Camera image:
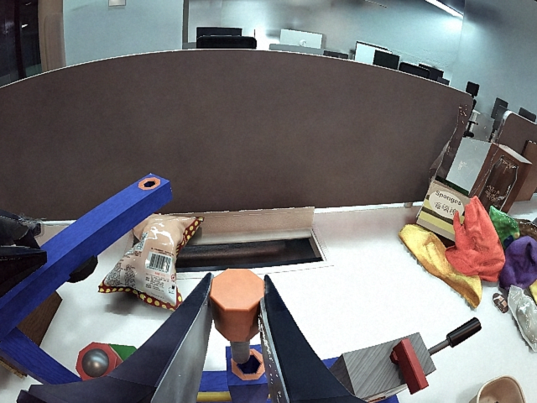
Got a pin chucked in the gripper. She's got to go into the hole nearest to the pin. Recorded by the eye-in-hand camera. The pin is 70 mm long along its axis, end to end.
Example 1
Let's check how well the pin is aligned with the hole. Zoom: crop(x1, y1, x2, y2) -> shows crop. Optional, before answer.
crop(190, 280, 290, 380)
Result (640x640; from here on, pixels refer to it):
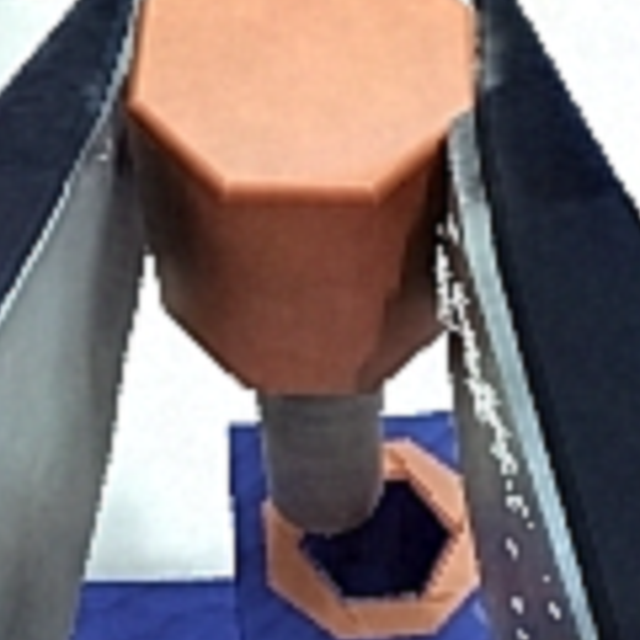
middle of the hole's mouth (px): [376, 538]
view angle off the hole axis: 18.6°

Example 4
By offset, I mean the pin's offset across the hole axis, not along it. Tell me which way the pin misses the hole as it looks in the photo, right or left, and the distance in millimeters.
Left, 4.5 millimeters

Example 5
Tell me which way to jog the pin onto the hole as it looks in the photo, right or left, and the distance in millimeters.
Right, 4.5 millimeters

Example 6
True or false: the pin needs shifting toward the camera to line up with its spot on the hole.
True

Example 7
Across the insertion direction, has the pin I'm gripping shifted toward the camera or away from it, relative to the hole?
It has shifted away from the camera.

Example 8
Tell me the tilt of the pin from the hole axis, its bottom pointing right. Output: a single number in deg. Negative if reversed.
+0.5

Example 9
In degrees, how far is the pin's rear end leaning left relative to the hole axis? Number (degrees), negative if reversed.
+0.5
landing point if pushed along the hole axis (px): [326, 518]
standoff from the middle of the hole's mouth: 4.0 mm
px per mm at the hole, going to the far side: 9.8

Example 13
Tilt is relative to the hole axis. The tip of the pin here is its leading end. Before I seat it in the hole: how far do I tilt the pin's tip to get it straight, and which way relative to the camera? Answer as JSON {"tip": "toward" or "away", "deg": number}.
{"tip": "away", "deg": 2.1}
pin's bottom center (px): [326, 504]
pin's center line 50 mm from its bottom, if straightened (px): [317, 253]
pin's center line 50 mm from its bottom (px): [310, 229]
